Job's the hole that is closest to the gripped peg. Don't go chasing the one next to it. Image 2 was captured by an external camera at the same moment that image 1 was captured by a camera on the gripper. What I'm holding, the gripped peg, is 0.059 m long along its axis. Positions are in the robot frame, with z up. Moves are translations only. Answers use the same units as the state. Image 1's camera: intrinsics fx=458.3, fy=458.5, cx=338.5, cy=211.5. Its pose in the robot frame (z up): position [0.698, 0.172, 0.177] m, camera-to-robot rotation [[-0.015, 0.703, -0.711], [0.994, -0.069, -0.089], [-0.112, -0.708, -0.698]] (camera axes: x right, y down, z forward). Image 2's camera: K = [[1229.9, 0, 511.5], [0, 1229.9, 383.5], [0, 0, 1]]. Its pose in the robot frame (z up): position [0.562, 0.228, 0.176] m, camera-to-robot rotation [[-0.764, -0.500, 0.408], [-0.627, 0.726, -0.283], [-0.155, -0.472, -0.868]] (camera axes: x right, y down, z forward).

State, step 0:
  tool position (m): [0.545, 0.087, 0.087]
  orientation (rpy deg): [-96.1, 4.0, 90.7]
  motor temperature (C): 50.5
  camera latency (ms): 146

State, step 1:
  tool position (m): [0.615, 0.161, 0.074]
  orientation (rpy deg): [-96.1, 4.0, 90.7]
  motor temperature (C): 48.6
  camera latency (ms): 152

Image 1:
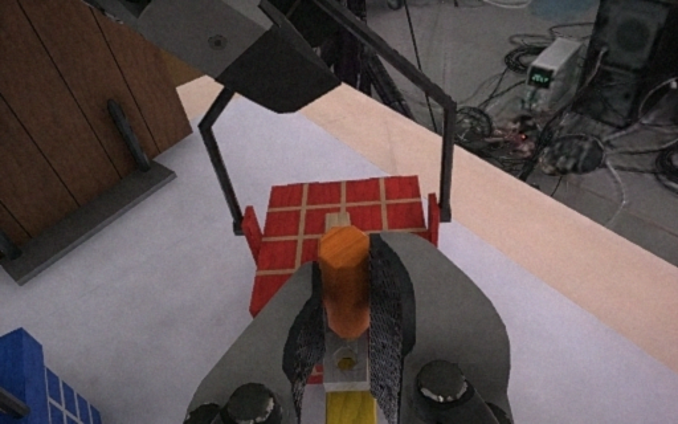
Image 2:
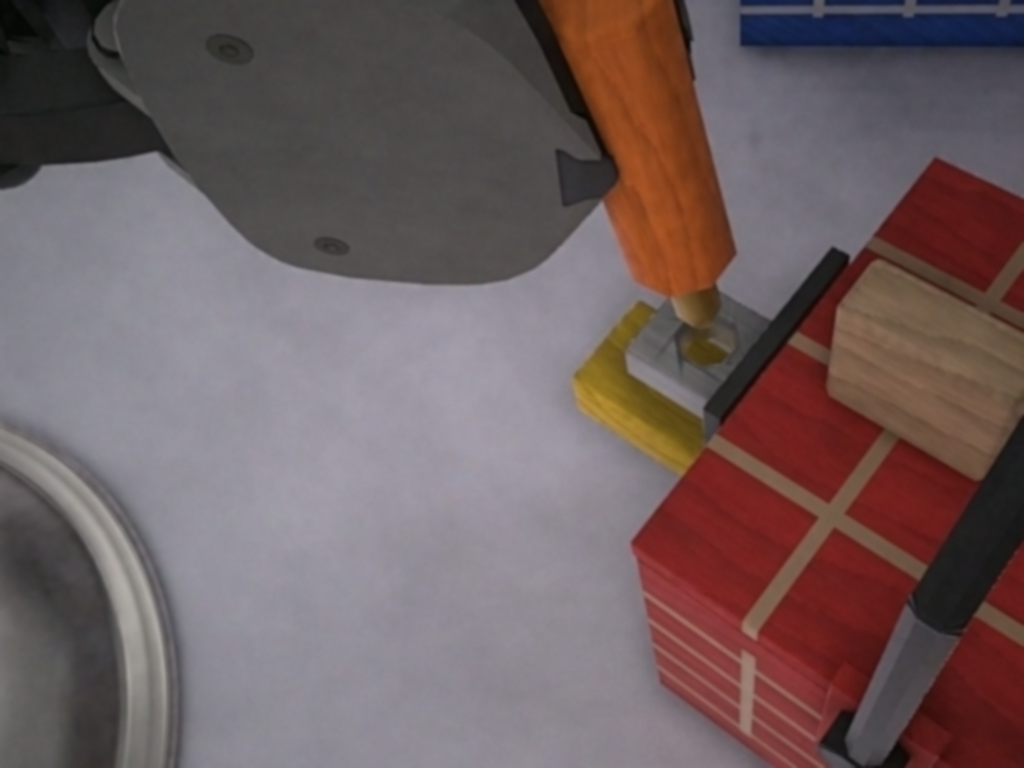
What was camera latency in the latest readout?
152 ms
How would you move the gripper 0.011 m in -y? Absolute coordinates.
[0.615, 0.150, 0.074]
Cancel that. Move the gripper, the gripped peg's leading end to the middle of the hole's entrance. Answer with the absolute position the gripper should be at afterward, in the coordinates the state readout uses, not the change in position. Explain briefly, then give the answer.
Now at [0.615, 0.161, 0.074]
Move by [0.002, -0.003, -0.012]
x: 0.615 + 0.002 = 0.617
y: 0.161 - 0.003 = 0.158
z: 0.074 - 0.012 = 0.062
Final answer: [0.617, 0.158, 0.062]
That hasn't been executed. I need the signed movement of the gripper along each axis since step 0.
[0.070, 0.074, -0.013]
